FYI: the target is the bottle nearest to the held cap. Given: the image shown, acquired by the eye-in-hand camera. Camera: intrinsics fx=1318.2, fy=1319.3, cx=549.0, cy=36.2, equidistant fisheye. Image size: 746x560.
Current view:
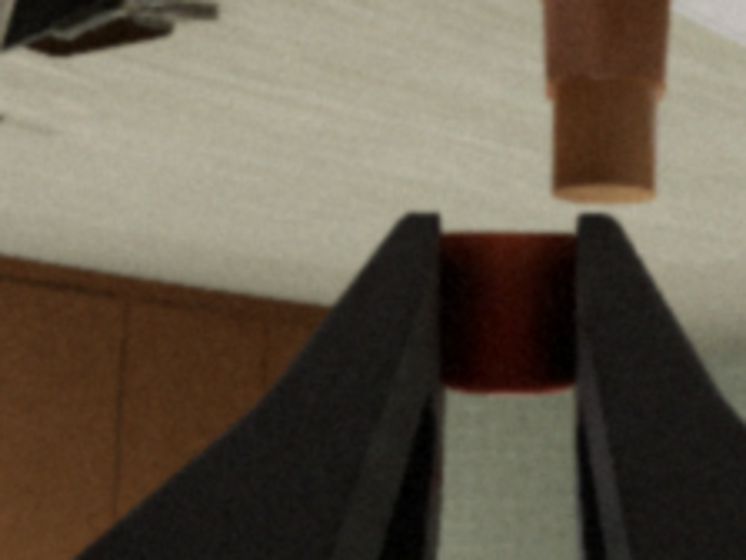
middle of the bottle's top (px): (604, 195)
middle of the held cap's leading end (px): (509, 232)
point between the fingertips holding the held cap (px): (509, 266)
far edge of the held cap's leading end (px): (511, 233)
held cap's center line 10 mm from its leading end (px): (508, 349)
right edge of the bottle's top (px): (657, 196)
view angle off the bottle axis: 79°
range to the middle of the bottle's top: 11.5 cm
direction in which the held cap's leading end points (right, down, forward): [0.00, -0.99, 0.16]
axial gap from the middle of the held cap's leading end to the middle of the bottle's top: 3.8 mm
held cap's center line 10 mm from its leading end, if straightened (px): (505, 349)
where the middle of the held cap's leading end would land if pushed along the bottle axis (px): (510, 187)
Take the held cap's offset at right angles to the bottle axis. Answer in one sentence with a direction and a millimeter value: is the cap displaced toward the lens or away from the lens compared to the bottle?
It is displaced 2.4 mm toward the lens.
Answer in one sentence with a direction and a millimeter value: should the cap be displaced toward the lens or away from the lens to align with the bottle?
It should be displaced 2.4 mm away from the lens.
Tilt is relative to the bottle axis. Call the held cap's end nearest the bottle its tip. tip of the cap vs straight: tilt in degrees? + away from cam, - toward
-8°
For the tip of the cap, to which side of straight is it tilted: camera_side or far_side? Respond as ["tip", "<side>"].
["tip", "camera_side"]
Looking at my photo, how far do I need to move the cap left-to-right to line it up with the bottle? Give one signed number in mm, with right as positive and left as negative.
+8.1 mm
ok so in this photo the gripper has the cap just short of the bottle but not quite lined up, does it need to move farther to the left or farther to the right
farther to the right
